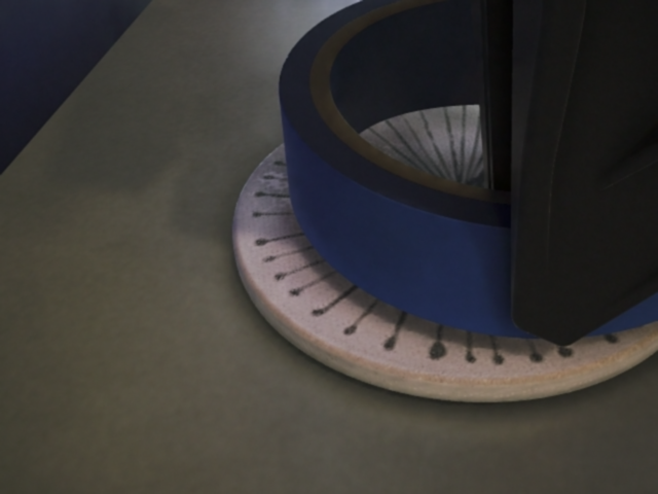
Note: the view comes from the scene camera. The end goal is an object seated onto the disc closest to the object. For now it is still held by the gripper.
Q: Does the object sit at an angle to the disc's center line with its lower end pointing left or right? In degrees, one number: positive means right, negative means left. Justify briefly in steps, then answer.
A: Lower end at [504, 172]
10 mm back along its center line: [509, 134]
If it were straight, that would be at [509, 133]
The difference has a component of 0.1 px right
At about 4.82 px/mm, that's 0.1 / 4.82 = 0.0 mm
Its tail end leans asin(0.0 / 10) = 0° that way
Final answer: 0

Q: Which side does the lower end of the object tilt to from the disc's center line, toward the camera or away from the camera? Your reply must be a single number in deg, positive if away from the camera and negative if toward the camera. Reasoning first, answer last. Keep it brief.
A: Lower end at [504, 172]
10 mm back along its center line: [509, 134]
If it were straight, that would be at [509, 133]
The difference has a component of 0.4 px toward the camera
At about 2.48 px/mm, that's 0.4 / 2.48 = 0.2 mm
Its tail end leans asin(0.2 / 10) = 1° that way, so its lower end points away from the camera
Final answer: 1

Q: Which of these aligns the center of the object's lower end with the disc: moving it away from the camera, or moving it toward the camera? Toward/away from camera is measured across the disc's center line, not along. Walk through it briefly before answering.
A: Lower end at [504, 172], disc at [460, 204]
Gap along the axis ≈ 8.0 mm
Pushed straight on, it lands at [501, 202]
Its miss has a component of 6.0 px away from the camera
Scale that way ≈ 2.62 px/mm
Offset = 6.0 / 2.62 = 2.3 mm
Final answer: Toward
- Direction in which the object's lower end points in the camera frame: [0.05, 0.76, 0.65]
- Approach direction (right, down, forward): [0.05, 0.77, 0.64]
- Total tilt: 1 deg
